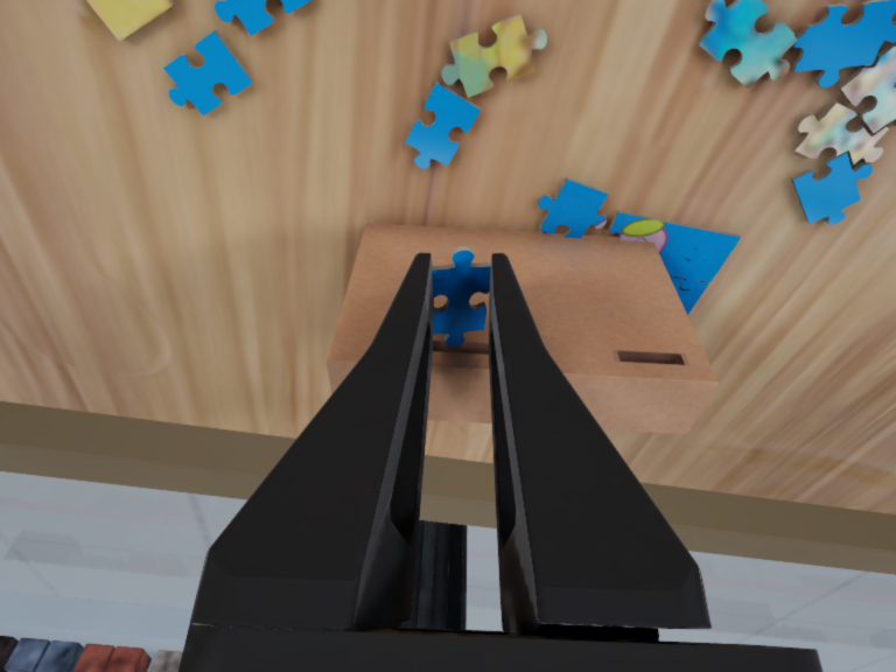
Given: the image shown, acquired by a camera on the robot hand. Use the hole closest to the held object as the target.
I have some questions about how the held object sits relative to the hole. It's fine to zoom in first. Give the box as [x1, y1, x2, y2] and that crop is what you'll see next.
[370, 220, 540, 390]
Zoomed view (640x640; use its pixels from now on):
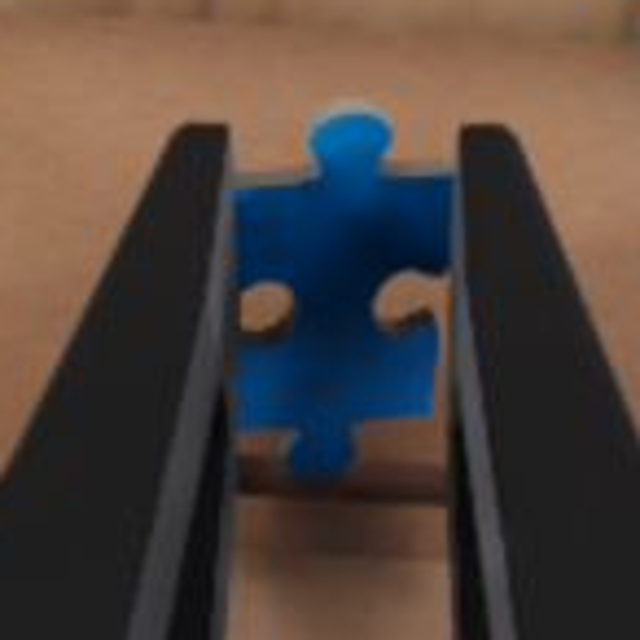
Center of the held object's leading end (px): [316, 468]
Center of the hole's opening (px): [353, 480]
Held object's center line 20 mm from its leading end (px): [338, 239]
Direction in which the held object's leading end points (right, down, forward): [-0.06, 0.74, 0.67]
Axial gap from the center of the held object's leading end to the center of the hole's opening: 1.1 mm
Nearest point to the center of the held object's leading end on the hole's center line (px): [354, 470]

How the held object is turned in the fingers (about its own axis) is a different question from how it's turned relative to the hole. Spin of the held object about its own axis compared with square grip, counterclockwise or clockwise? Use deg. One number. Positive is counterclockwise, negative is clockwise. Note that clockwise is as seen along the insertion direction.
+13.9

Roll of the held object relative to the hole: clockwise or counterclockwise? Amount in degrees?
Counterclockwise, 13.4°
